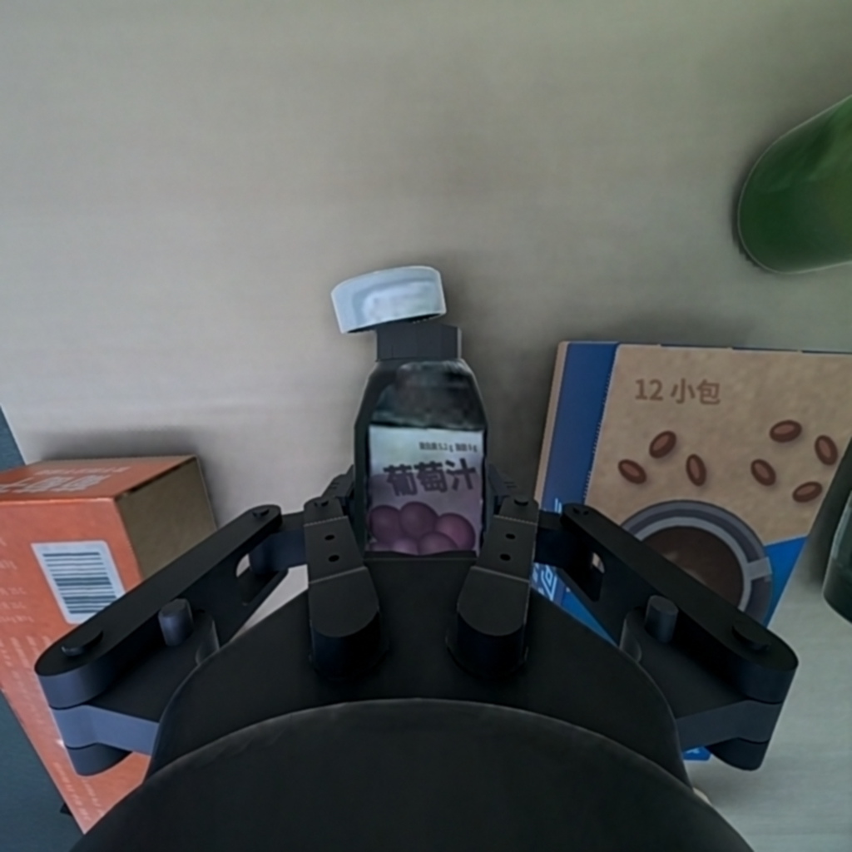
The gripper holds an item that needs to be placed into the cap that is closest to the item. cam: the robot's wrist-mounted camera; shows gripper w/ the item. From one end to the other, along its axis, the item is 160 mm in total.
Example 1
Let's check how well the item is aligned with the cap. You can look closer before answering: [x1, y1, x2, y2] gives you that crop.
[210, 290, 610, 690]
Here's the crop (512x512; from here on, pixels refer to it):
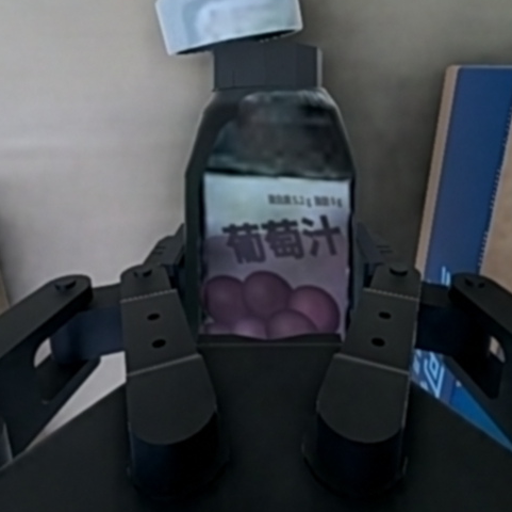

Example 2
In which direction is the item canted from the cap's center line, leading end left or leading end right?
right

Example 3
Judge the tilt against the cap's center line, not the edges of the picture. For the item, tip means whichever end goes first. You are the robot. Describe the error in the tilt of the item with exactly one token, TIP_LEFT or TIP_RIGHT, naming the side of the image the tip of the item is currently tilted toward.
TIP_RIGHT

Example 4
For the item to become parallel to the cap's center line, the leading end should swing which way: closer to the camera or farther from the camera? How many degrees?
closer, 8 degrees

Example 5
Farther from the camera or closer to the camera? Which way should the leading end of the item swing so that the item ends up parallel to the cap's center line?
closer

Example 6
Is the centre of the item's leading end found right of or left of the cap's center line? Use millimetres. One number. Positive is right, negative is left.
9.0

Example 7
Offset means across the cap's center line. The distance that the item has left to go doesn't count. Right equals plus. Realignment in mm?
-9.0 mm

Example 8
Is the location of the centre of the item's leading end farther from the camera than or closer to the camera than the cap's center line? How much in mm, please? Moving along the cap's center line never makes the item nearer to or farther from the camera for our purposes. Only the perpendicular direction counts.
Unclear from this view: probably between 2.0 mm closer and 16.0 mm farther. A closer look or another angle would help.

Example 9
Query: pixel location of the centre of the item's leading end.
(266, 52)

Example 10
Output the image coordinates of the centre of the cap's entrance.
(236, 42)

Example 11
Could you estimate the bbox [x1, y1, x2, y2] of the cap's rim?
[175, 29, 295, 53]

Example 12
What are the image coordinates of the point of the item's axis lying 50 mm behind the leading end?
(267, 199)

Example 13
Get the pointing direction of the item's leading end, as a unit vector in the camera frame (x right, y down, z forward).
[-0.01, -0.99, -0.12]

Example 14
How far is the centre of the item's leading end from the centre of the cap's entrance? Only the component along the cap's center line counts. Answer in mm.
4.5 mm

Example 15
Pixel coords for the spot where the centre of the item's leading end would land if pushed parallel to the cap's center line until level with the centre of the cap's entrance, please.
(263, 38)

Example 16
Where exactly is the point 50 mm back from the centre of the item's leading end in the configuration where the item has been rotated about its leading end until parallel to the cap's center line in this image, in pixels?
(291, 192)
